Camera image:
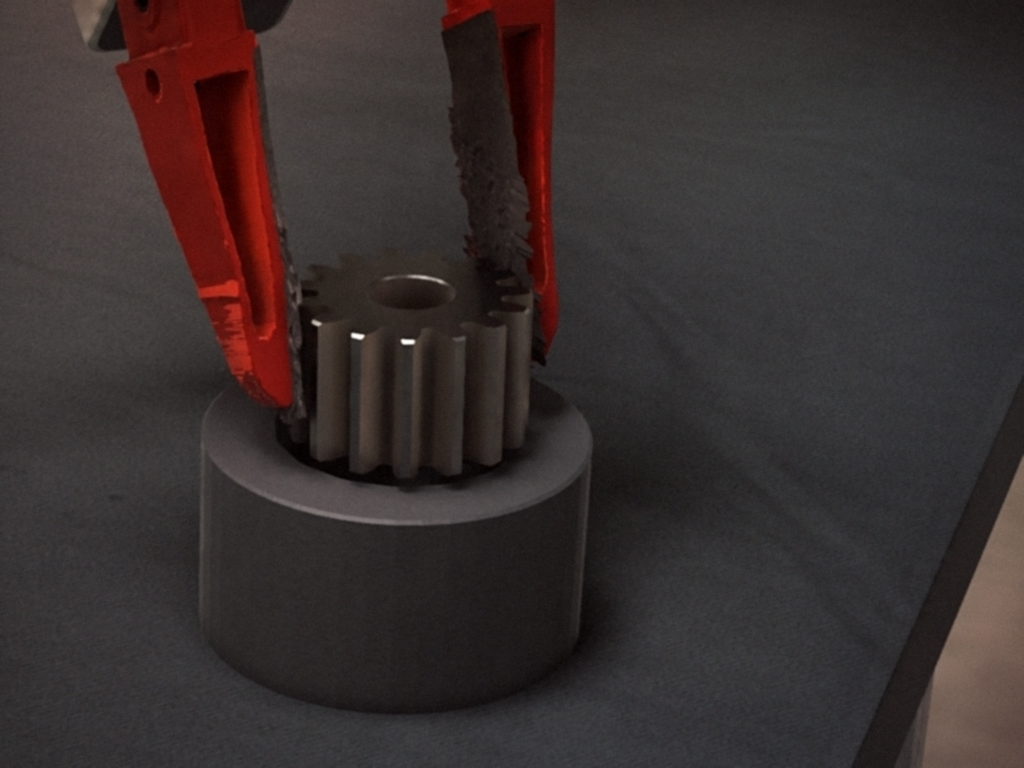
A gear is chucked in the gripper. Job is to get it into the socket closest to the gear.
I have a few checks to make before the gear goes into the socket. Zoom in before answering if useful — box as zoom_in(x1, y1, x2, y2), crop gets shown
zoom_in(230, 150, 690, 610)
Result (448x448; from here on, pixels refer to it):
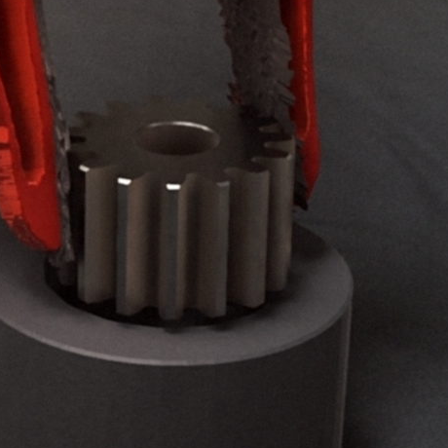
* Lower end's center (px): (172, 269)
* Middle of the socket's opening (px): (163, 272)
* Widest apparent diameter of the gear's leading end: 234 px
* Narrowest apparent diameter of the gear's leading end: 99 px
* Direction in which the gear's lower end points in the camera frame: [-0.04, 0.91, 0.41]
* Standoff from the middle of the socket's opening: 0.002 m
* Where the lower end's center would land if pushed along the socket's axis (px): (171, 280)
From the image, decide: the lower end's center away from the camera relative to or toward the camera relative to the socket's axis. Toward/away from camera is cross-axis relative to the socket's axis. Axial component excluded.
Toward
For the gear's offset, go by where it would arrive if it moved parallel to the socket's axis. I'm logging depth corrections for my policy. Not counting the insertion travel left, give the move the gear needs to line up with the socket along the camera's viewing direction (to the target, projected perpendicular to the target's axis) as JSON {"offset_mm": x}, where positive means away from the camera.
{"offset_mm": 3}
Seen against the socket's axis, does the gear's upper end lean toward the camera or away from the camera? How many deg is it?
Away, 1 degree
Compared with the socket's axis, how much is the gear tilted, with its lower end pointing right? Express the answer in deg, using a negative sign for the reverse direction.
1
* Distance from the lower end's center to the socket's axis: 0.003 m
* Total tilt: 2 degrees
